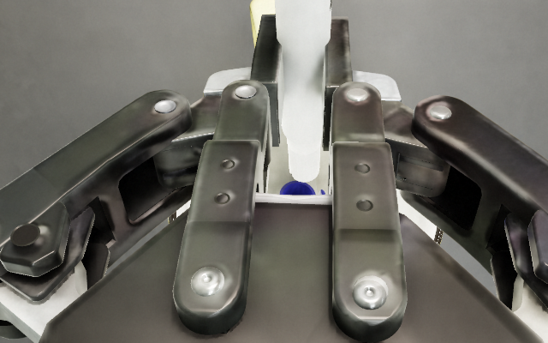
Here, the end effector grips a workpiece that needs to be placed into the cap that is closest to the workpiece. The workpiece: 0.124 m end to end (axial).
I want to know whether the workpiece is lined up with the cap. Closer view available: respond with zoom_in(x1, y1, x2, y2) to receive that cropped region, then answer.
zoom_in(210, 70, 360, 220)
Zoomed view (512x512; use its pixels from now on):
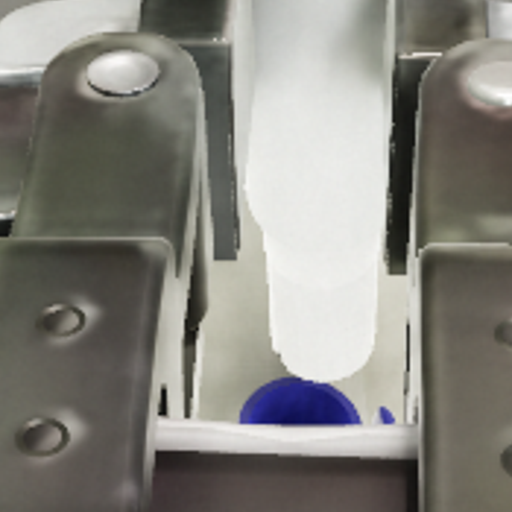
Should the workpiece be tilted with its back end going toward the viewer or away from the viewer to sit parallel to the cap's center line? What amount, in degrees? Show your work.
If it were straight, the workpiece would be seen about 32° from end-on
It's seen about 30° from end-on
Its back end leans 32 - 30 = 2° toward the viewer, so its leading end points away from the viewer
Final answer: Away, 2°
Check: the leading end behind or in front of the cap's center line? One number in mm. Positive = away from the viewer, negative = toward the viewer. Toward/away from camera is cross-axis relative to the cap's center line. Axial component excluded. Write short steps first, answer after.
Leading end at (322, 336), cap at (301, 430)
Gap along the axis ≈ 19.7 mm
Pushed straight in, it lands at (301, 417)
Its miss has a component of 13.1 px away from the viewer
Scale that way ≈ 7.06 px/mm
Offset = 13.1 / 7.06 = 1.9 mm
Final answer: 1.9
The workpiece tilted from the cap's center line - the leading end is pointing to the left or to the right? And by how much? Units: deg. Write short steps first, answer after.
Leading end at (322, 336)
50 mm back along its center line: (321, 66)
If it were straight, that would be at (395, 62)
The difference has a component of 70.7 px to the left
At about 10.8 px/mm, that's 70.7 / 10.8 = 6.5 mm
Its back end leans asin(6.5 / 50) = 7° that way, so its leading end points to the right
Final answer: Right, 7°
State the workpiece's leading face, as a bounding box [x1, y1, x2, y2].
[271, 292, 374, 381]
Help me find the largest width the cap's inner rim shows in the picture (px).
107 px
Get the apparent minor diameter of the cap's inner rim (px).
93 px
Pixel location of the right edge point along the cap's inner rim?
(353, 444)
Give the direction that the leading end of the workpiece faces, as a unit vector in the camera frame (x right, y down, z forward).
[0.05, 0.50, 0.87]
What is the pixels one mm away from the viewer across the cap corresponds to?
7.1
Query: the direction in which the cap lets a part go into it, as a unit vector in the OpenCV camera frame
[-0.09, 0.51, 0.86]
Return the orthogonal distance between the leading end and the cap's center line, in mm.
1.9 mm
